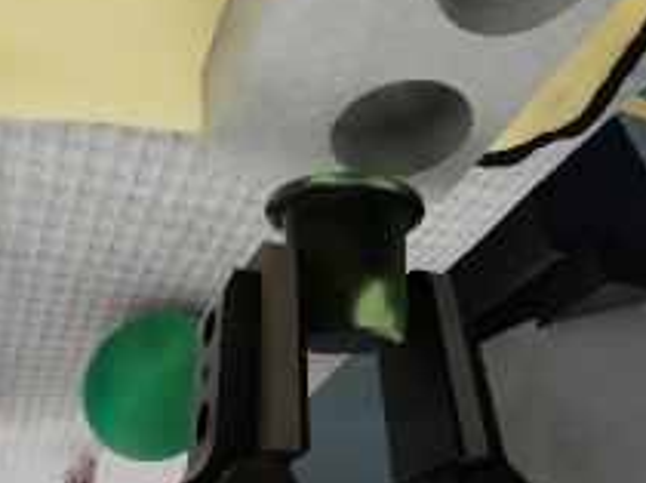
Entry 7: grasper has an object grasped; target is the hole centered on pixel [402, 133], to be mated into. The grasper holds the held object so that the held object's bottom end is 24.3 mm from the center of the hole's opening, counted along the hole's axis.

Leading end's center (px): [345, 208]
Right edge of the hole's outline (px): [473, 116]
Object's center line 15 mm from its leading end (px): [345, 275]
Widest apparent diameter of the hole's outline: 147 px
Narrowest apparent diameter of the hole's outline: 93 px
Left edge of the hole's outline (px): [330, 149]
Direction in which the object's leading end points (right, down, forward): [-0.02, -0.86, 0.51]
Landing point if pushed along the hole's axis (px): [330, 126]

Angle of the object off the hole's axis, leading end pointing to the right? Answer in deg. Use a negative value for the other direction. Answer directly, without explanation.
+9.6

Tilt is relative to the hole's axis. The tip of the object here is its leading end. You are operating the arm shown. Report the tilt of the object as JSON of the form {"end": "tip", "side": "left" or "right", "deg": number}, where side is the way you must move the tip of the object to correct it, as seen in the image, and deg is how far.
{"end": "tip", "side": "left", "deg": 9.6}

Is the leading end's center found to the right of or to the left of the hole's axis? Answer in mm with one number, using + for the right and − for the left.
-16.8

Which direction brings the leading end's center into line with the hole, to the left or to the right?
Right

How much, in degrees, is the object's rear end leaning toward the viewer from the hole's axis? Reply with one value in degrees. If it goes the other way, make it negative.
-7.8

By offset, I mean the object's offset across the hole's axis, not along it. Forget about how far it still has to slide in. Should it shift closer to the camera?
No

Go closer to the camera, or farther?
Farther.
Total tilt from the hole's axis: 12.4 deg
